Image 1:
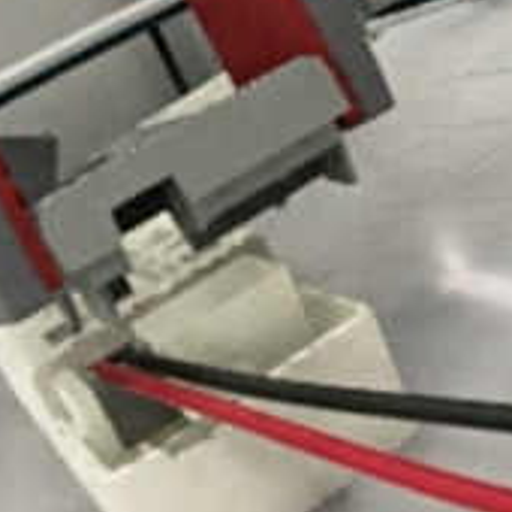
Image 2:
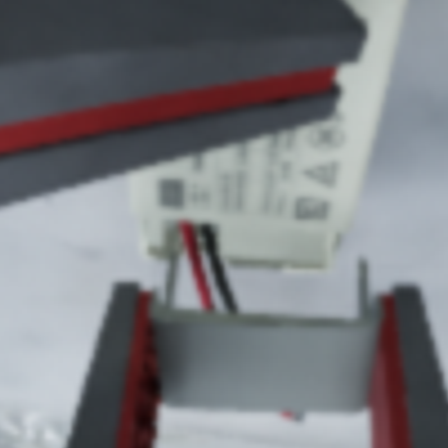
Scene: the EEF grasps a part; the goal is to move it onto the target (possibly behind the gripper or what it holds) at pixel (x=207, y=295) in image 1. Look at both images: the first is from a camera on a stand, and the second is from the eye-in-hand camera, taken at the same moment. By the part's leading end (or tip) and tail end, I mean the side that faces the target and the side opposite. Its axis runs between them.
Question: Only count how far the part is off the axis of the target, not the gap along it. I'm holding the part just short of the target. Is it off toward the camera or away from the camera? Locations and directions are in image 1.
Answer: It's off toward the camera.

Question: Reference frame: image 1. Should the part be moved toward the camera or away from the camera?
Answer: away from the camera

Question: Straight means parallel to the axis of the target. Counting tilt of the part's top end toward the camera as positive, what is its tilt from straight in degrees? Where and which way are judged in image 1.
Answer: -10°

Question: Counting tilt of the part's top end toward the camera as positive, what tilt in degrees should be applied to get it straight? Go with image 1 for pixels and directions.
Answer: 10°

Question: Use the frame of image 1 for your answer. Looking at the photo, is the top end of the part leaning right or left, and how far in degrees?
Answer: Left, 3°

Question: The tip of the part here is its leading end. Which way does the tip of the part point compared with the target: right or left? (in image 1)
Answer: Right

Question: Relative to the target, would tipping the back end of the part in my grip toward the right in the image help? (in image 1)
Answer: Yes

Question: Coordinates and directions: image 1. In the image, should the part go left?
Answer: Yes

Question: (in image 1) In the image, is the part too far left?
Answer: No
